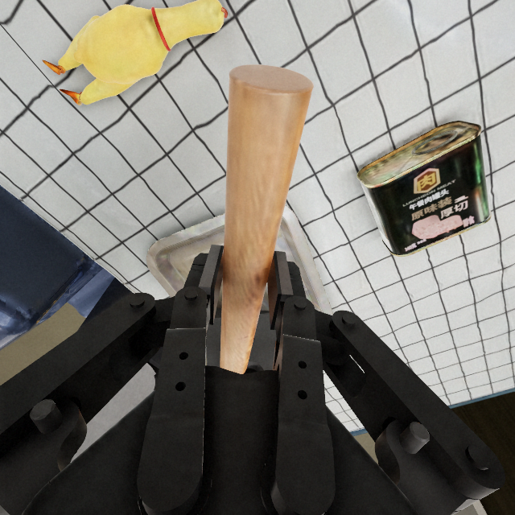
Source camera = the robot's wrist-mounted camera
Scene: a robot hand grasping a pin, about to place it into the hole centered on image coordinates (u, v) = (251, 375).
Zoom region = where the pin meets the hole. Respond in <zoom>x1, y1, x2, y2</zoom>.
<zoom>180, 310, 280, 410</zoom>
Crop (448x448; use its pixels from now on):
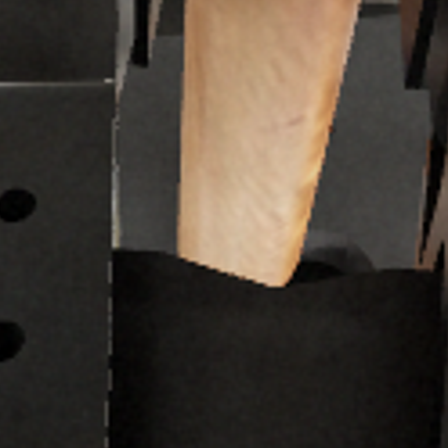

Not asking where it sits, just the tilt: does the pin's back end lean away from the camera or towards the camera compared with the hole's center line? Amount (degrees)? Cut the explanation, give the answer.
1° towards

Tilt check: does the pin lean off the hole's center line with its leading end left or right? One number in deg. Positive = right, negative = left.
1

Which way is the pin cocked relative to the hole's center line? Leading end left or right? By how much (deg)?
1° right
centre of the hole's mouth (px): (319, 292)
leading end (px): (240, 241)
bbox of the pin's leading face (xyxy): [178, 181, 301, 305]
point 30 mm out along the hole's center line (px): (337, 244)
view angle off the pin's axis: 19°
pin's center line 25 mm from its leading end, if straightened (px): (248, 195)
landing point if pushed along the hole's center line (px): (235, 264)
